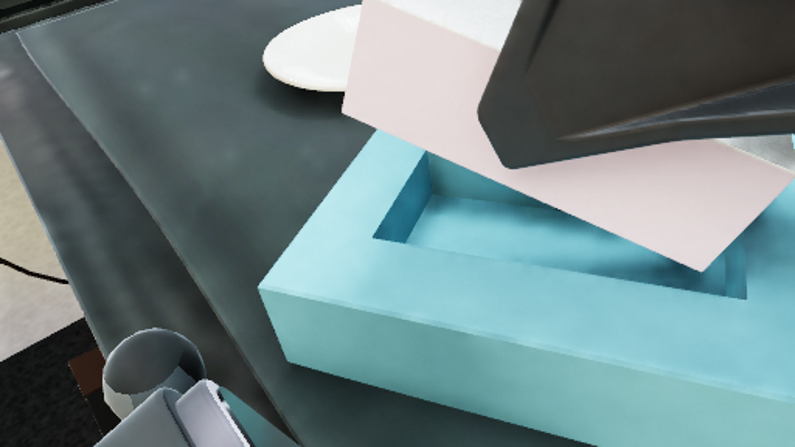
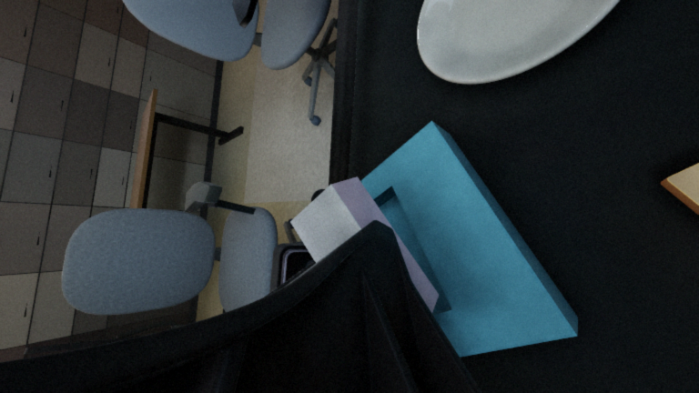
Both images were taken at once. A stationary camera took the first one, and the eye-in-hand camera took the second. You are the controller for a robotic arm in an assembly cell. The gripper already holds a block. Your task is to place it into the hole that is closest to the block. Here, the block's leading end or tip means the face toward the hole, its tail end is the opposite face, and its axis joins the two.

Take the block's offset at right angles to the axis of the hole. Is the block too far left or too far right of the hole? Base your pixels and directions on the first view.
left
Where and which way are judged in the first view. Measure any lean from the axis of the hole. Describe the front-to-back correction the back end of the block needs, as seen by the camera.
Leaning away from the camera
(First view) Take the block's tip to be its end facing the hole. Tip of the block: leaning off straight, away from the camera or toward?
Away
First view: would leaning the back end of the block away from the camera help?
yes
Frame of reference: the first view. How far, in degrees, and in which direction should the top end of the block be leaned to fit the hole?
22° to the left
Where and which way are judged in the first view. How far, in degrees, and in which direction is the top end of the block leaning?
22° to the right
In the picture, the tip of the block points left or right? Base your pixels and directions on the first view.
left
